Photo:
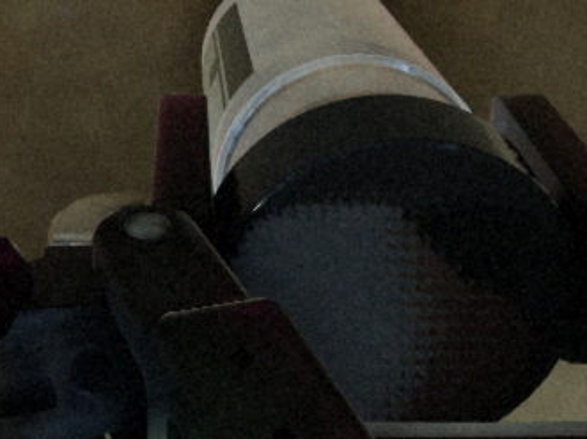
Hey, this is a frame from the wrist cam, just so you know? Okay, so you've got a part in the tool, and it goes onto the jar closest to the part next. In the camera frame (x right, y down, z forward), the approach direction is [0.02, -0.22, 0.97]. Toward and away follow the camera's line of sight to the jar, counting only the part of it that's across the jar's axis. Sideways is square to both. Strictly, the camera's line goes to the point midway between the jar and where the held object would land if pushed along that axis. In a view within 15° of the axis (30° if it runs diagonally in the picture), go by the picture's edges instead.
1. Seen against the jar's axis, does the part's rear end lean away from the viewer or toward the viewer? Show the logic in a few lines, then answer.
Leading end at [372, 251]
10 mm back along its center line: [390, 297]
If it were straight, that would be at [386, 287]
The difference has a component of 10.9 px away from the viewer
At about 7.71 px/mm, that's 10.9 / 7.71 = 1.4 mm
Its rear end leans asin(1.4 / 10) = 8° that way, so its leading end points toward the viewer
Final answer: Away
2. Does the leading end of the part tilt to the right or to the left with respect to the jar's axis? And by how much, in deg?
0°
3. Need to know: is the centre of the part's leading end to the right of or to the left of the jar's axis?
Left
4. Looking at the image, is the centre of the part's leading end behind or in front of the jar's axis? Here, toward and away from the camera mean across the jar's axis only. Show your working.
Leading end at [372, 251], jar at [367, 223]
Gap along the axis ≈ 15.0 mm
Pushed straight on, it lands at [355, 205]
Its miss has a component of 21.1 px toward the viewer
Scale that way ≈ 6.62 px/mm
Offset = 21.1 / 6.62 = 3.2 mm
Final answer: In front
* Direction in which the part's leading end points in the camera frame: [-0.03, -0.35, 0.94]
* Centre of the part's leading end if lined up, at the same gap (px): [386, 271]
